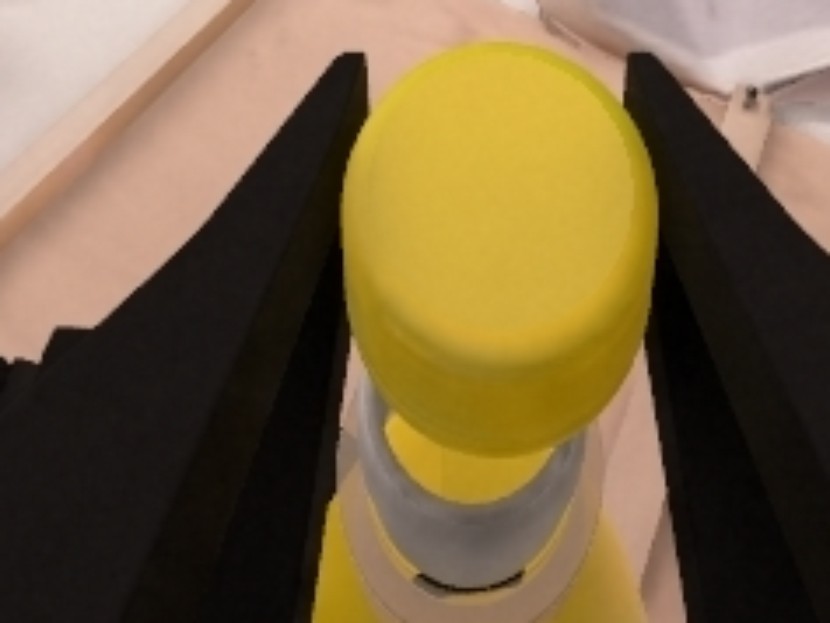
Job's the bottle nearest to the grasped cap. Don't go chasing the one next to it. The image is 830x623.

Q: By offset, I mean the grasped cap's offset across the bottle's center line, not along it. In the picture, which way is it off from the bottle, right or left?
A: right
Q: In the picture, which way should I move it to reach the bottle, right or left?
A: left
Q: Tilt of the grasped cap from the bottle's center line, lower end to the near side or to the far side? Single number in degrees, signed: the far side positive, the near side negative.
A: 7.0
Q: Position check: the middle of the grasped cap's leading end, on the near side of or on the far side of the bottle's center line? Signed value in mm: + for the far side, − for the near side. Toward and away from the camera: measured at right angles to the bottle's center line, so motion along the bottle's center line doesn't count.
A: 0.0
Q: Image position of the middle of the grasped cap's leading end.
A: (497, 265)
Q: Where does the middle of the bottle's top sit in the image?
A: (472, 378)
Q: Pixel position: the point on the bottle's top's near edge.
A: (467, 527)
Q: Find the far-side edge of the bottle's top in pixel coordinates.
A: (475, 261)
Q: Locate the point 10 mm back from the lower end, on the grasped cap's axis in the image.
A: (499, 217)
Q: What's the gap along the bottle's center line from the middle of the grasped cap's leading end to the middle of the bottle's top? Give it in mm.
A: 21.4 mm
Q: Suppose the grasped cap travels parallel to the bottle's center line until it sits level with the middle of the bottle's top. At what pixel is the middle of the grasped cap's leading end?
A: (494, 378)
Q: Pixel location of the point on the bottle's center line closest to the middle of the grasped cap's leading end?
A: (473, 265)
